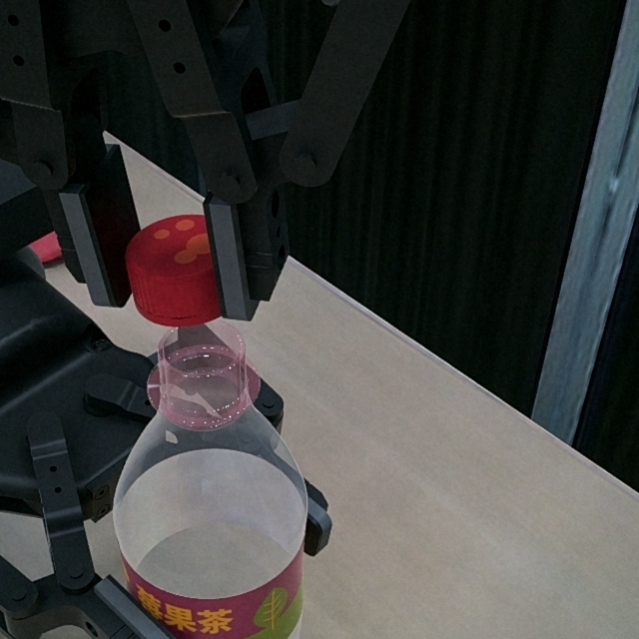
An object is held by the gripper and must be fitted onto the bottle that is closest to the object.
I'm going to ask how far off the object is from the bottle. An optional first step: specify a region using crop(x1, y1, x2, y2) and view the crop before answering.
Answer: crop(60, 200, 310, 450)
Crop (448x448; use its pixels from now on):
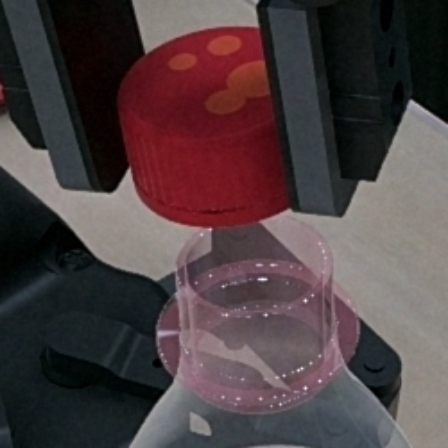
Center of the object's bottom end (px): (233, 164)
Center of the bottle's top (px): (254, 261)
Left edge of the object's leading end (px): (133, 180)
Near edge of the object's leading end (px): (238, 227)
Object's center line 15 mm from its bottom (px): (215, 82)
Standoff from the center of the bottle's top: 24.1 mm
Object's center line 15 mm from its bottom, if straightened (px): (225, 83)
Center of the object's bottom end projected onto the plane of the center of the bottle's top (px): (244, 282)
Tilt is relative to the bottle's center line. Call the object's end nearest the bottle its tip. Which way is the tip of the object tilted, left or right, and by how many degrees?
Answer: Right, 5 degrees
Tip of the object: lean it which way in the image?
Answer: Left
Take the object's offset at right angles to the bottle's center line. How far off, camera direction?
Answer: 4.6 mm too close to the camera.
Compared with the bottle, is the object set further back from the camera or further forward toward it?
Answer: Further forward
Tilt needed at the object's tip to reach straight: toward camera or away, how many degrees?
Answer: Away, 2°
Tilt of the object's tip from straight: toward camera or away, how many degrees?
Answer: Toward, 2°
